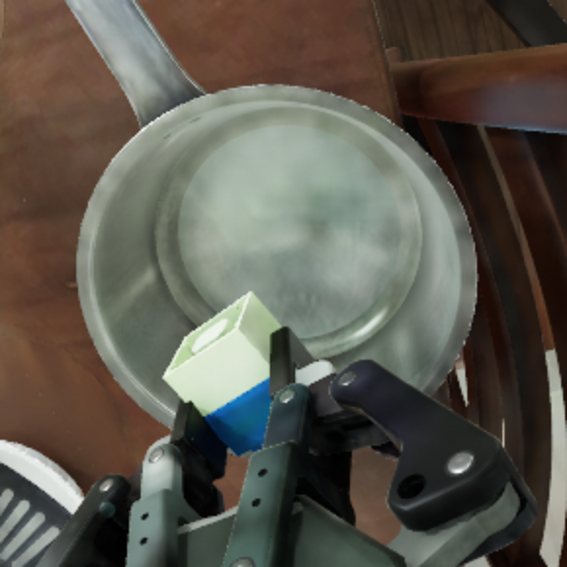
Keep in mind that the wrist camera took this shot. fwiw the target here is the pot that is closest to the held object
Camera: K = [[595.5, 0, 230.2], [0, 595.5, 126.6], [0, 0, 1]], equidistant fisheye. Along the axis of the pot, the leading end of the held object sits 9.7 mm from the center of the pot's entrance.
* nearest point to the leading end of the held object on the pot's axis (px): (266, 305)
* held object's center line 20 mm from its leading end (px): (243, 379)
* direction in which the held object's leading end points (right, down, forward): [0.16, -0.10, 0.98]
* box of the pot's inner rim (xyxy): [84, 94, 468, 454]
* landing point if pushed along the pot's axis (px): (254, 341)
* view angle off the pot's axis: 22.6°
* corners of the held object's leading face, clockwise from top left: (185, 336), (251, 290), (317, 367), (250, 408)
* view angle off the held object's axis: 28.4°
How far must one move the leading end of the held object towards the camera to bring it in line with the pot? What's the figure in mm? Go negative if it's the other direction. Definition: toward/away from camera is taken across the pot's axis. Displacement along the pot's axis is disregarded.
20
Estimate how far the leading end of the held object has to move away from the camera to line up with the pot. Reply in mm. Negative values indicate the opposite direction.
-20
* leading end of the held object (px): (251, 352)
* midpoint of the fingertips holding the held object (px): (251, 369)
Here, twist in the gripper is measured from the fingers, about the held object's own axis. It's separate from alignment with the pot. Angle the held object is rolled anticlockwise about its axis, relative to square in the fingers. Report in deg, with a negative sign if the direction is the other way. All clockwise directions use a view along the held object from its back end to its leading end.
6.2
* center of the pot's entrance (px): (269, 295)
